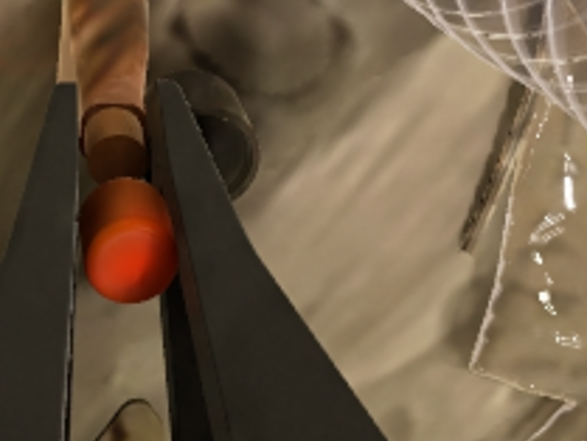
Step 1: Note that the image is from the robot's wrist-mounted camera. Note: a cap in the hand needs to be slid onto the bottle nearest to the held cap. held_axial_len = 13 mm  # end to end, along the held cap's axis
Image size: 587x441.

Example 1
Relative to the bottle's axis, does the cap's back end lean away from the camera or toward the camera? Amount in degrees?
6° toward
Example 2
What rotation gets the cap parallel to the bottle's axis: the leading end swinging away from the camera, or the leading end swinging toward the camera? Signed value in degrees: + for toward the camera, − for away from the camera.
6
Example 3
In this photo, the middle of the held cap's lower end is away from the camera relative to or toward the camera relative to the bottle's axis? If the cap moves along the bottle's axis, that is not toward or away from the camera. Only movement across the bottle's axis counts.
away
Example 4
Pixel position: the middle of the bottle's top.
(117, 162)
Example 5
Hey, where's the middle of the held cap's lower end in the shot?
(123, 216)
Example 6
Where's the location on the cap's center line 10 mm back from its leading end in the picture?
(129, 252)
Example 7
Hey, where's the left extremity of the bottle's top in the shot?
(87, 167)
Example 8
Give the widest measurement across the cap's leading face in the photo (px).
91
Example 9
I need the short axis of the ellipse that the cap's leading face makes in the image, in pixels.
83
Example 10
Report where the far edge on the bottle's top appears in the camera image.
(121, 189)
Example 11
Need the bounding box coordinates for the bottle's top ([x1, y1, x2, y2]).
[86, 134, 148, 189]
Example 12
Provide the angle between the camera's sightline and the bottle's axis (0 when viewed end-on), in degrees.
29
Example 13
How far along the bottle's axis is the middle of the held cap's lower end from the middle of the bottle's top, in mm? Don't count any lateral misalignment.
12 mm
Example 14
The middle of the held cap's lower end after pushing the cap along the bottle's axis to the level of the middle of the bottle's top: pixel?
(116, 173)
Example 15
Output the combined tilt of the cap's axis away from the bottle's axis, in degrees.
6
